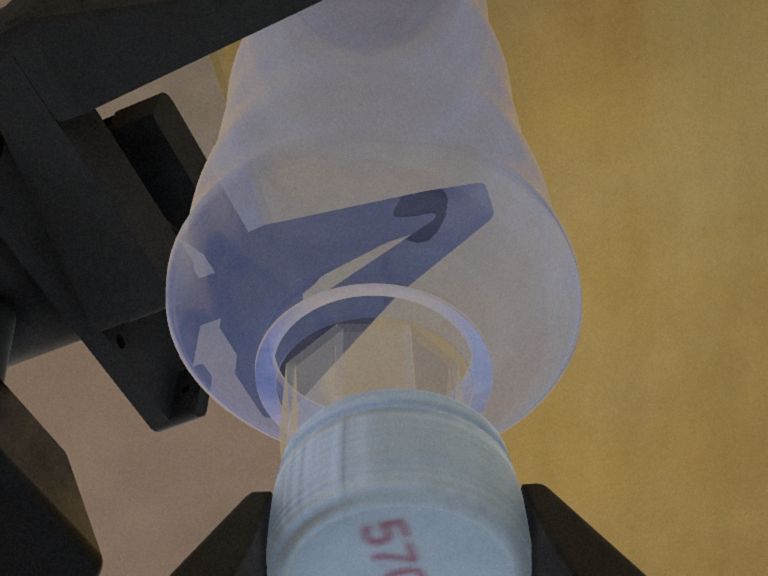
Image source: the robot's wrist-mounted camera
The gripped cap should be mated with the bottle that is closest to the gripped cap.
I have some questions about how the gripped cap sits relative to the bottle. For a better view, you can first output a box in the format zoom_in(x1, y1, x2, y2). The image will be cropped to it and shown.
zoom_in(180, 166, 590, 576)
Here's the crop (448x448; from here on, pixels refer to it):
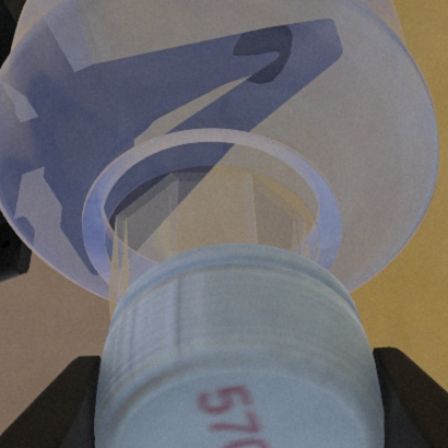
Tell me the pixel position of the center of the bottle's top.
[211, 323]
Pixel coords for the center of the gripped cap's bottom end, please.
[235, 338]
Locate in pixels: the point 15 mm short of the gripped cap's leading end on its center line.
[239, 433]
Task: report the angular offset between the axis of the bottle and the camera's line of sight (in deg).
48°
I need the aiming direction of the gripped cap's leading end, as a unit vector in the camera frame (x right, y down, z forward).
[-0.02, -0.54, 0.84]
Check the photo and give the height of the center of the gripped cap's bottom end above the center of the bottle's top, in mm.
1.9 mm
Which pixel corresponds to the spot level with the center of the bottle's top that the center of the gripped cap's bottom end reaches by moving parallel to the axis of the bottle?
[234, 327]
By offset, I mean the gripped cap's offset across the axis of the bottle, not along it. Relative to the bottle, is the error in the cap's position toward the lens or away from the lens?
Away from the lens
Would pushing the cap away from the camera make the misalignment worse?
Yes
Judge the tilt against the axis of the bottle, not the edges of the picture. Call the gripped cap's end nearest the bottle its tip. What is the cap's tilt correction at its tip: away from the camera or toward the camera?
The tip needs 4° toward the camera.
